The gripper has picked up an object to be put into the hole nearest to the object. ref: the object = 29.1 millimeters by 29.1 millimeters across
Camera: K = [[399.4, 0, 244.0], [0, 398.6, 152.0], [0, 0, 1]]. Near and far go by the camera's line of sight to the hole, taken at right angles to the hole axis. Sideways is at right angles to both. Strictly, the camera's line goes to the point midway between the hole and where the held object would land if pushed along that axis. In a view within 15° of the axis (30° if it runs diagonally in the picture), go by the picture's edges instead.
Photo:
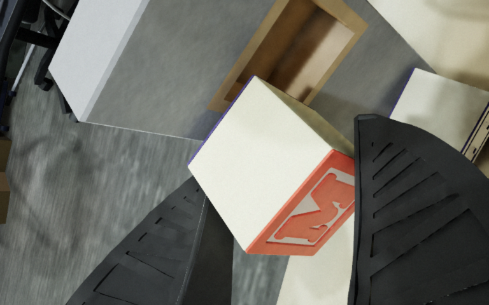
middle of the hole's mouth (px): (293, 63)
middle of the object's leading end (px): (253, 135)
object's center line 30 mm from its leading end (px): (321, 211)
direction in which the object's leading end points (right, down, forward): [-0.51, -0.61, 0.60]
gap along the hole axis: 6.8 mm
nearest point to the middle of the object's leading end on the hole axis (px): (309, 77)
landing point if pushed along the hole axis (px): (239, 120)

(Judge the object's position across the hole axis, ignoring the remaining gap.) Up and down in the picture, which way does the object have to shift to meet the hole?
Up

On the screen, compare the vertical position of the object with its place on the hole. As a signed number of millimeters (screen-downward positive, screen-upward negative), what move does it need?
-21.8 mm

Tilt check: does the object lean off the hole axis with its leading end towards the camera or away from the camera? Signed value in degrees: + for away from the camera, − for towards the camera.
6

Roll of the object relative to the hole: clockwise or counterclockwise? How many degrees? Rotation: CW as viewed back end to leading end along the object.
clockwise, 4°

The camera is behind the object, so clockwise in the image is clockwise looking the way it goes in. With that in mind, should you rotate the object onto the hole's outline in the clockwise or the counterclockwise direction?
Rotate it in the counterclockwise direction.

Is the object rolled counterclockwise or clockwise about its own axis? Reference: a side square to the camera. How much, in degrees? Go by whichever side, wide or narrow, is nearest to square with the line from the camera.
counterclockwise, 17°
